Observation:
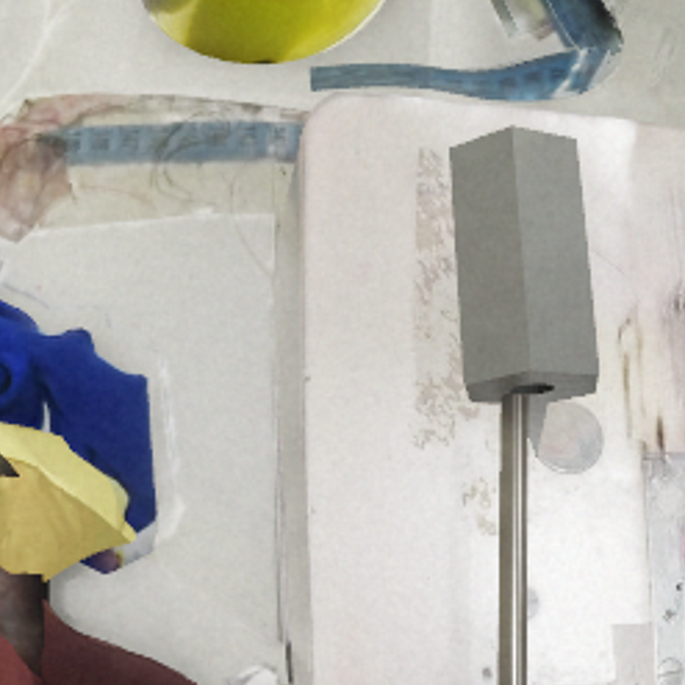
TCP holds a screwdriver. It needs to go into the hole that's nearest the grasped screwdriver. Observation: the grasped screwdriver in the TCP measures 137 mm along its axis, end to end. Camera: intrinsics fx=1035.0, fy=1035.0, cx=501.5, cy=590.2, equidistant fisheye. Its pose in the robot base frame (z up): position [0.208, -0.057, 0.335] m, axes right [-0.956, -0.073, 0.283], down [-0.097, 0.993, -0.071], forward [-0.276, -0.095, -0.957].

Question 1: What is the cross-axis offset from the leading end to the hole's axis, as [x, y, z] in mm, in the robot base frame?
[-2.3, -0.3, 2.8]
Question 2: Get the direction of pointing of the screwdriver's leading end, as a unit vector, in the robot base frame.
[0.06, -1.00, -0.07]
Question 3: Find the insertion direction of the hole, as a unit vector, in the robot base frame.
[0.15, -0.99, 0.00]
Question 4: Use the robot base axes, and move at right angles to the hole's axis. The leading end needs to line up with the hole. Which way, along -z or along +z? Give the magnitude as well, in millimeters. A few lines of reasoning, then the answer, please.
Move right ≈ 3.0 mm, along [-0.94, -0.14, 0.32]
Move to the far side ≈ -1.9 mm, along [-0.32, -0.05, -0.95]
z: 3.0 × 0.32 + -1.9 × -0.95 = 2.8 mm
Answer: 2.8 mm +z
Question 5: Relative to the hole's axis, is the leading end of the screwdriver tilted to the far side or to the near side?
far side
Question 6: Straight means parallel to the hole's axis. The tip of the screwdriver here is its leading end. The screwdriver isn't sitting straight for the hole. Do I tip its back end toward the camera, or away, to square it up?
Away
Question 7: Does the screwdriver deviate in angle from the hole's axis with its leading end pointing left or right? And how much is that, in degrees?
4 degrees right
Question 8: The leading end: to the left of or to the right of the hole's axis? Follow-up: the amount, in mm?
3.0 mm left
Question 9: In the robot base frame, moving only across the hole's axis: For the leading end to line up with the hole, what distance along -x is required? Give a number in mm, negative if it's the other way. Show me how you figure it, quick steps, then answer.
Move right ≈ 3.0 mm, along [-0.94, -0.14, 0.32]
Move to the far side ≈ -1.9 mm, along [-0.32, -0.05, -0.95]
x: 3.0 × -0.94 + -1.9 × -0.32 = -2.2 mm
Answer: 2.2
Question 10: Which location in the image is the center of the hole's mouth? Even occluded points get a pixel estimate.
(532, 389)
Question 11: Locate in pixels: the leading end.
(514, 396)
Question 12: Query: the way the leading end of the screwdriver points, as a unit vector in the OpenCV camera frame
[0.00, -0.99, 0.15]
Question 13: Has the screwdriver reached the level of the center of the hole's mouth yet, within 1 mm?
yes
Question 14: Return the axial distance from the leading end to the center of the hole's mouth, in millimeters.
0.5
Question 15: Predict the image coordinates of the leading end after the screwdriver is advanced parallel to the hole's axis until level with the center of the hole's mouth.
(514, 393)
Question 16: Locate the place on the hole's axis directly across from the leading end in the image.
(532, 392)
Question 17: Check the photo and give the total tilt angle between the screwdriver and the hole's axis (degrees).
7
